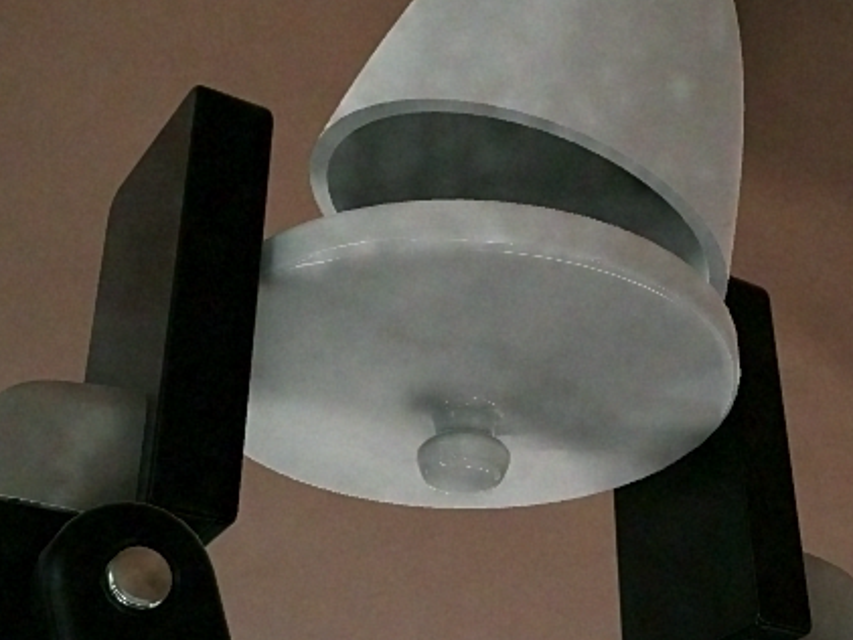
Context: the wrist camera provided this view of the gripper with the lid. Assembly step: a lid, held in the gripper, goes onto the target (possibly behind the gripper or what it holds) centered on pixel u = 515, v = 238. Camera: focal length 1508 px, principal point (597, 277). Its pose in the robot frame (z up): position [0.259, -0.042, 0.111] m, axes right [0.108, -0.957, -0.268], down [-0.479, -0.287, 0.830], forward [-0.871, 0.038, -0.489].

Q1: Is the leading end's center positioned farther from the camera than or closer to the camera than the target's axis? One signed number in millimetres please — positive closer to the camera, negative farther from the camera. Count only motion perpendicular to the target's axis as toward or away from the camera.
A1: 0.2
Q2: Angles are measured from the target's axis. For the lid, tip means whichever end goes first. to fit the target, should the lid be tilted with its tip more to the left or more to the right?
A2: right
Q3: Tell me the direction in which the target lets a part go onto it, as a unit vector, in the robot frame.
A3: [0.00, 0.00, -1.00]
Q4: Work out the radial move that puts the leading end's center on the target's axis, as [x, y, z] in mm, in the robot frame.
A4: [-0.3, -0.6, 0.0]
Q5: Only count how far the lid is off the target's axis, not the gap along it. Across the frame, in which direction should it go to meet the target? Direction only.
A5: right
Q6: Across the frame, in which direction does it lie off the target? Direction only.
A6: left
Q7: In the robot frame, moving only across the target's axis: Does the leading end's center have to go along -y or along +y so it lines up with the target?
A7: -y
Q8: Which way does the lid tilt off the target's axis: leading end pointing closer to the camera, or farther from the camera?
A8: farther
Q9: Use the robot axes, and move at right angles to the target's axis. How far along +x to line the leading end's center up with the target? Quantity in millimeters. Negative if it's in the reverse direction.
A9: -0.3
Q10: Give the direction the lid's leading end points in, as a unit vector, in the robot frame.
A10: [-0.08, 0.28, -0.96]
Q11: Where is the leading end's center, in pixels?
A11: (465, 354)
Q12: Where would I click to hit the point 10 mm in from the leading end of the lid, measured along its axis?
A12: (463, 449)
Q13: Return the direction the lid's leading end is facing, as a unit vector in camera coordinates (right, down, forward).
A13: [-0.02, -0.84, 0.54]
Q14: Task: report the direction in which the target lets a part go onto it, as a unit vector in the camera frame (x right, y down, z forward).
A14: [0.27, -0.83, 0.49]
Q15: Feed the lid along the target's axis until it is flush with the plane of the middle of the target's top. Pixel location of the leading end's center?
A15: (509, 235)
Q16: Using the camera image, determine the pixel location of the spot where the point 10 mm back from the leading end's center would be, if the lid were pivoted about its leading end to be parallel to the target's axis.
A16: (431, 447)
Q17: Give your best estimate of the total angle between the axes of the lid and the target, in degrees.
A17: 17°
